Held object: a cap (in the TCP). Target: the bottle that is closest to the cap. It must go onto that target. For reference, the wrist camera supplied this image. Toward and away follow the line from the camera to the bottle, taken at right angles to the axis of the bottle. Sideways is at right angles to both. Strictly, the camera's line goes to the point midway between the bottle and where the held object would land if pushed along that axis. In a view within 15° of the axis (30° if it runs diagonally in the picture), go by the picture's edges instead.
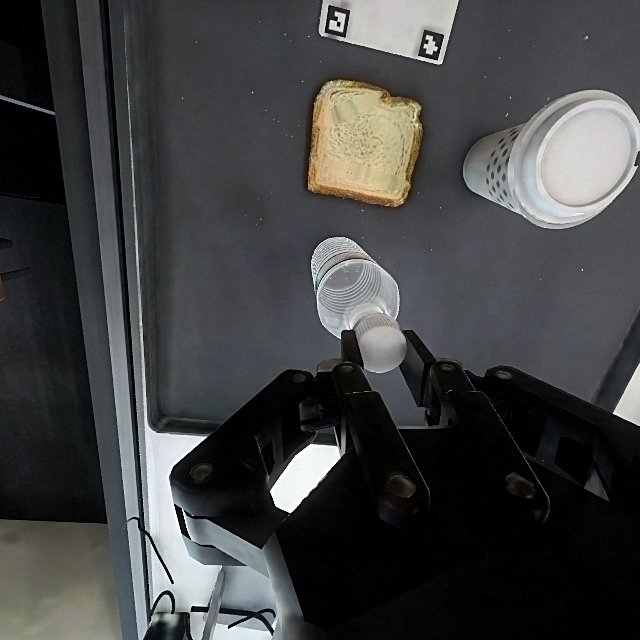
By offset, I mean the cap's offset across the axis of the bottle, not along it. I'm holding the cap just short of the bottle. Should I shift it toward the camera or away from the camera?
I should shift it away from the camera.
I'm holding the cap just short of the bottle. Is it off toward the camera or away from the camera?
It's off toward the camera.
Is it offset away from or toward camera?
Toward
